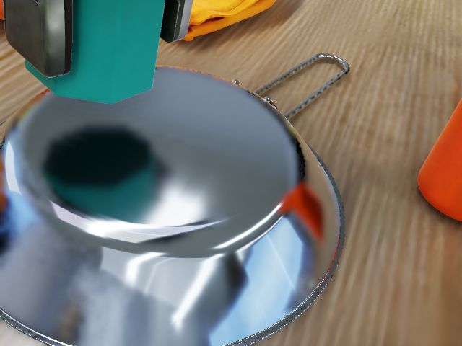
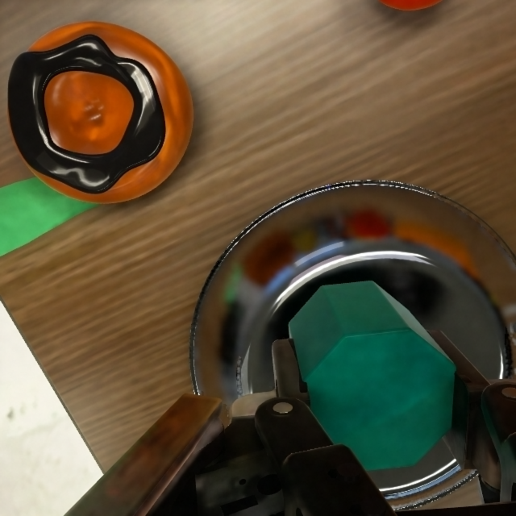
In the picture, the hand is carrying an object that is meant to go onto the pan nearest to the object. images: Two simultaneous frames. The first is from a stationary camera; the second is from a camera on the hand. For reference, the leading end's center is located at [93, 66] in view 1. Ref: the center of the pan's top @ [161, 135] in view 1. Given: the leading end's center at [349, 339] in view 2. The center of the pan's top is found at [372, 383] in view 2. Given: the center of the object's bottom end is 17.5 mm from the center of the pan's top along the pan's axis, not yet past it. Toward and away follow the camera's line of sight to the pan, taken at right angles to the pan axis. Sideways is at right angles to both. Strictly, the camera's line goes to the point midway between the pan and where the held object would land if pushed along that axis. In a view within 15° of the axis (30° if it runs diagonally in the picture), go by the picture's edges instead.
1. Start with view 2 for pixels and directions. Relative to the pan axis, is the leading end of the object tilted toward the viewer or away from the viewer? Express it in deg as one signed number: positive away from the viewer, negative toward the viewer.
-5
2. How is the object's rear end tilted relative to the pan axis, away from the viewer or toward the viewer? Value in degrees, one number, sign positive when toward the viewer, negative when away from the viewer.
-5
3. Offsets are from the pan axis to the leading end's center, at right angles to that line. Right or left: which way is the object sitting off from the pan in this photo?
left
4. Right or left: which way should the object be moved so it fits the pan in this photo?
right
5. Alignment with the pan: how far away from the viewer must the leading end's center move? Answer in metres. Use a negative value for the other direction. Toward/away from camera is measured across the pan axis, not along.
0.0244
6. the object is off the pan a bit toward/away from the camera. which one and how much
toward, 24.4 mm
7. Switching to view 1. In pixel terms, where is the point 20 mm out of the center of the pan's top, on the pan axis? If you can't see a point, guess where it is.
[164, 83]
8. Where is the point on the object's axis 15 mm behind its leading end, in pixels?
[96, 22]
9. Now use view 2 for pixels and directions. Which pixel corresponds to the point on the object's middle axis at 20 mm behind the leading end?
[363, 367]
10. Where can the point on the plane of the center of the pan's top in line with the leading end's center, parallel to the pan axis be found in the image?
[342, 323]
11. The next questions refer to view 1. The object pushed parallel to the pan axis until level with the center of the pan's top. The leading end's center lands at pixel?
[96, 112]
